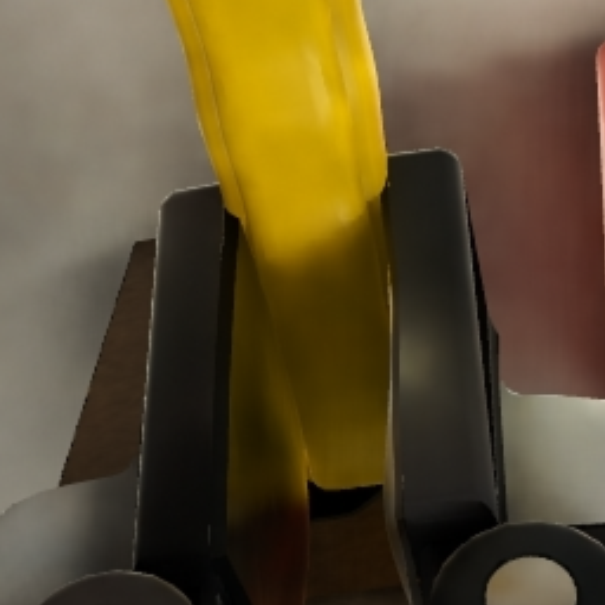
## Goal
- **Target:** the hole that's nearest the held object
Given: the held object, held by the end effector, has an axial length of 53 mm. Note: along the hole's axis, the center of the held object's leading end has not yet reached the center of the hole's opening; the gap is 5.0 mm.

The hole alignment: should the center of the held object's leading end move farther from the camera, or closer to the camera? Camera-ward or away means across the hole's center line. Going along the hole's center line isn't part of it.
Farther
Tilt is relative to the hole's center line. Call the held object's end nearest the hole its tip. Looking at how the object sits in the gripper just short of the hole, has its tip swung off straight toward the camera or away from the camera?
Its tip has swung 5.0° away from the camera.
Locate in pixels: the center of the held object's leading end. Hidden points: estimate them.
(367,454)
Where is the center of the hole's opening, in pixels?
(313,476)
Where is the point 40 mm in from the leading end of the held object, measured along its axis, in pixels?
(277,57)
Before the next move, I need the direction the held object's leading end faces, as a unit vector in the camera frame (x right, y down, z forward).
[0.14, 0.76, 0.63]
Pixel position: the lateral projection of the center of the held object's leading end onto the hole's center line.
(303,436)
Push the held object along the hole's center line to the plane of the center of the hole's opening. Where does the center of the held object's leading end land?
(376,495)
